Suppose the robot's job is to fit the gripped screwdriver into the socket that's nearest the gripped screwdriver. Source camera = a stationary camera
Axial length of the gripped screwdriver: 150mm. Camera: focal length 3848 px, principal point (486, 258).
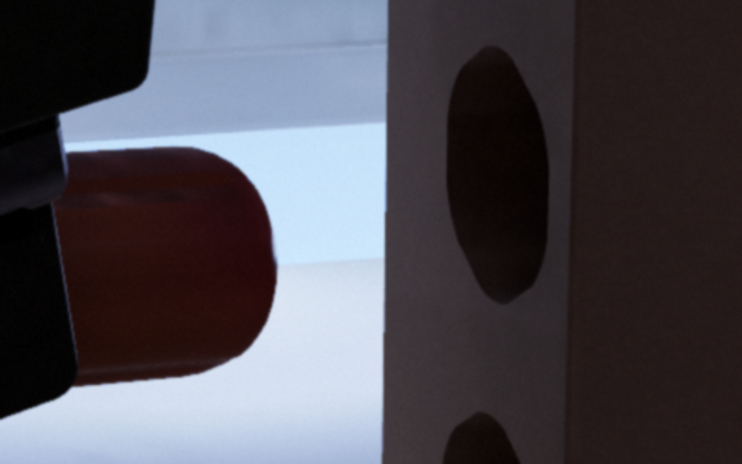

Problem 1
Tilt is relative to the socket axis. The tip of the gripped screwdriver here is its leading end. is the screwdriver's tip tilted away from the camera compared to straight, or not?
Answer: yes

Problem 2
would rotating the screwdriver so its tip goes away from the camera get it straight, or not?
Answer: no

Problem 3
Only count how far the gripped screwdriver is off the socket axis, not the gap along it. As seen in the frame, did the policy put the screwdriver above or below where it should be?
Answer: Below
